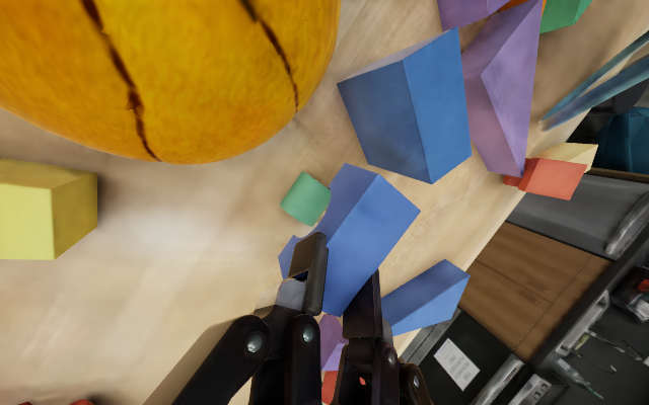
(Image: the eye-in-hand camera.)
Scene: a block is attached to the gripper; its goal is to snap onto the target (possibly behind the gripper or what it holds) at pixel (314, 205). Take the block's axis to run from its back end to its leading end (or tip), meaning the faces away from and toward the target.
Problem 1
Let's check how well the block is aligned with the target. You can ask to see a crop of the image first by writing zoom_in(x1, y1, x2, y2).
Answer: zoom_in(220, 120, 400, 300)
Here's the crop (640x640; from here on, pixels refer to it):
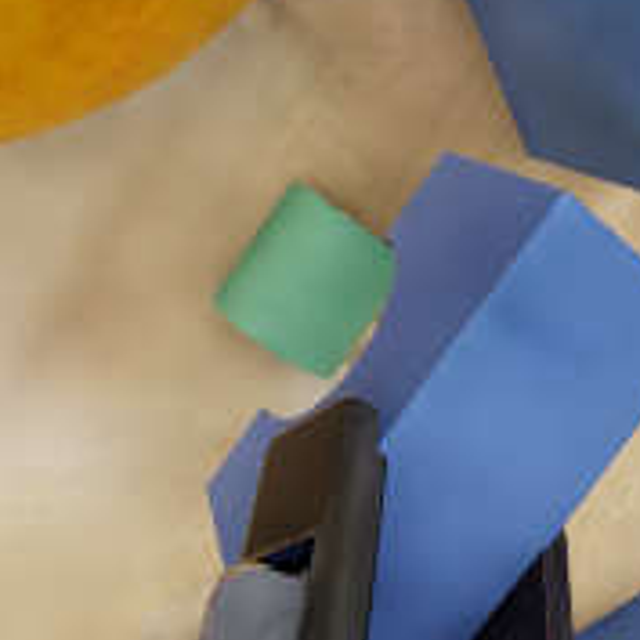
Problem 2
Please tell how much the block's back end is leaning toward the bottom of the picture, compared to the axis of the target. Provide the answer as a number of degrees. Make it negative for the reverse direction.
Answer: -2
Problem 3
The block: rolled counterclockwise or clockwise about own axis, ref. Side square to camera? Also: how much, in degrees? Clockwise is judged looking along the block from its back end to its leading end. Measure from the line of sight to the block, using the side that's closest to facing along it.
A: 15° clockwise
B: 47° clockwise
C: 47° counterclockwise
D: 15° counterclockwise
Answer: D
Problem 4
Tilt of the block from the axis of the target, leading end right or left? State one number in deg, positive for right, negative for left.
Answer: 3
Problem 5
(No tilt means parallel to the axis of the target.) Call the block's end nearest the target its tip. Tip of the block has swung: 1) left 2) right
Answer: 2
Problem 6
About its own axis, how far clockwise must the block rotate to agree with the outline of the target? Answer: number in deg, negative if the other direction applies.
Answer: -1
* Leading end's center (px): (396, 366)
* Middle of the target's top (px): (335, 302)
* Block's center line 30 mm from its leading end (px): (466, 445)
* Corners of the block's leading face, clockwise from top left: (444, 147), (574, 255), (355, 554), (203, 487)
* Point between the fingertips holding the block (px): (422, 471)
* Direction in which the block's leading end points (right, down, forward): [-0.33, -0.31, 0.89]
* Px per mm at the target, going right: 4.2
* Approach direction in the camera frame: [-0.37, -0.34, 0.86]
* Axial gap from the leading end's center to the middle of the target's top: 34.4 mm
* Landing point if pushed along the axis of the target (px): (335, 303)
